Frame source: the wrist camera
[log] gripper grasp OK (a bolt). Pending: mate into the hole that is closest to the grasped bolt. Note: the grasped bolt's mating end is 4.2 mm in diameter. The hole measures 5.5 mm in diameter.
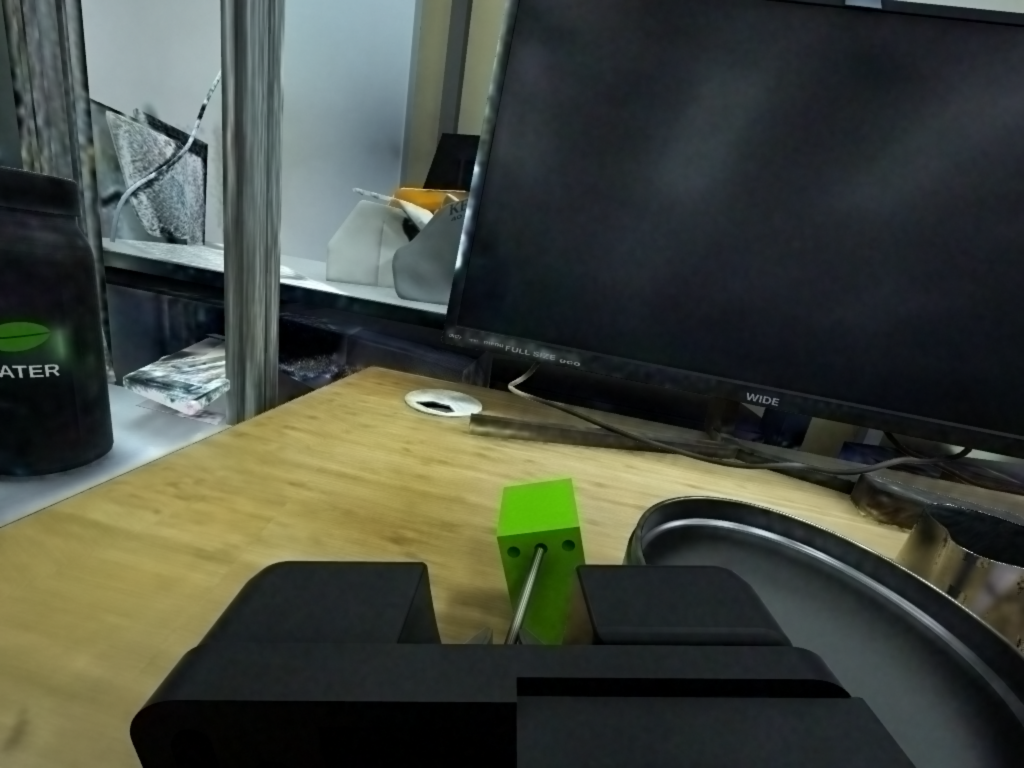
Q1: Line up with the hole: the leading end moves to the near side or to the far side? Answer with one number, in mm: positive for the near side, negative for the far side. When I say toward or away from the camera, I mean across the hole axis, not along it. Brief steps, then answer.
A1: Leading end at (540,549), hole at (540,548)
Gap along the axis ≈ 0.7 mm
Pushed straight in, it lands at (540,548)
Its miss has a component of 0.7 px to the near side
Scale that way ≈ 2.07 px/mm
Offset = 0.7 / 2.07 = 0.3 mm
So: -0.3

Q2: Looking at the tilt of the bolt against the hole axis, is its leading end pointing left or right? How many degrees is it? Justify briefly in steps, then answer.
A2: Leading end at (540,549)
30 mm back along its center line: (518,618)
If it were straight, that would be at (541,604)
The difference has a component of 23.4 px left
At about 2.84 px/mm, that's 23.4 / 2.84 = 8.2 mm
Its back end leans asin(8.2 / 30) = 16° that way, so its leading end points right
So: Right, 16°

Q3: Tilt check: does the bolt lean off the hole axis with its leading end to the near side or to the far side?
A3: Near side
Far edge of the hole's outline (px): (540,554)
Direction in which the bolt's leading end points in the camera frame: [0.32, -0.51, 0.80]
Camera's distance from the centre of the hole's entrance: 18.8 cm
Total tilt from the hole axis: 23°
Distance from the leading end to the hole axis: 0.4 mm
